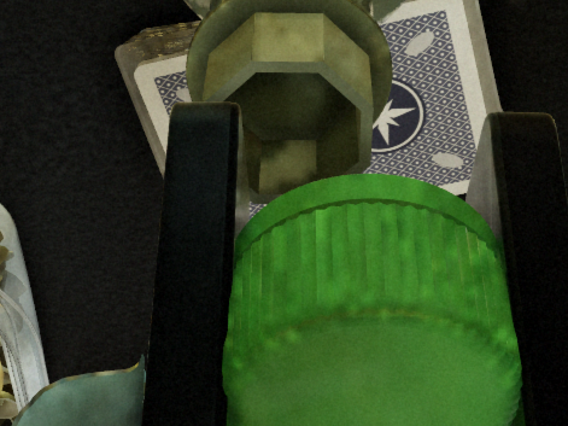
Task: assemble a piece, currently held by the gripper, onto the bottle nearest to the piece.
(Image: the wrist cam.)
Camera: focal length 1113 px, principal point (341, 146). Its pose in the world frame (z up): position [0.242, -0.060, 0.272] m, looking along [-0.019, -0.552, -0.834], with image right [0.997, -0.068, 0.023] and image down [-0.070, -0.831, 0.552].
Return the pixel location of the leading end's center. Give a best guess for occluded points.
(364, 274)
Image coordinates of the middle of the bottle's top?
(286, 136)
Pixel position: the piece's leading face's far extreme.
(362, 362)
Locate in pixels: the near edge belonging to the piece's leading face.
(366, 172)
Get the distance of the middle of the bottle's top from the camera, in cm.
13.0 cm
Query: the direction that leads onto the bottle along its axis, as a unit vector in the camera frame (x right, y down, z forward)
[-0.02, -0.55, 0.83]
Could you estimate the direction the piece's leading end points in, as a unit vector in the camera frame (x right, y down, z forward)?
[-0.02, -0.64, 0.76]
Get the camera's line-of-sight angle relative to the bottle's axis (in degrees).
33.0 deg
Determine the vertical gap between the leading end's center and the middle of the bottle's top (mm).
27 mm
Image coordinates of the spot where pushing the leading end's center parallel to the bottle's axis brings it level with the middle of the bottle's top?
(355, 122)
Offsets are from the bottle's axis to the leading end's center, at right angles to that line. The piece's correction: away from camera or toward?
Away from the camera.
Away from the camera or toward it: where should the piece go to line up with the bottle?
Away from it
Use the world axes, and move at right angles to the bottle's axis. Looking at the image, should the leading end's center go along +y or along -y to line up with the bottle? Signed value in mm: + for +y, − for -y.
-1
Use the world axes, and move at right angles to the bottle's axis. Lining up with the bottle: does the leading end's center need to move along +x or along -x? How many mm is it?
-x, 8 mm
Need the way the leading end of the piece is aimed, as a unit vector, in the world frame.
[0.01, 0.11, -0.99]
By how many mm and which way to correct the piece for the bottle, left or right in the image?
8 mm left
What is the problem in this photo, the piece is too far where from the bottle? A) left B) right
B
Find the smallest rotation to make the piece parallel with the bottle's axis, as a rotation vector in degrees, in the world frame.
[-7, 0, 0]
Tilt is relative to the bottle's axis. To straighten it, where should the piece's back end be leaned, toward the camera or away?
It should be leaned toward the camera.
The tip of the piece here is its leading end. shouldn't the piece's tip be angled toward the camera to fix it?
no
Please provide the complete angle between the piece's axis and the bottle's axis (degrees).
6.6 deg
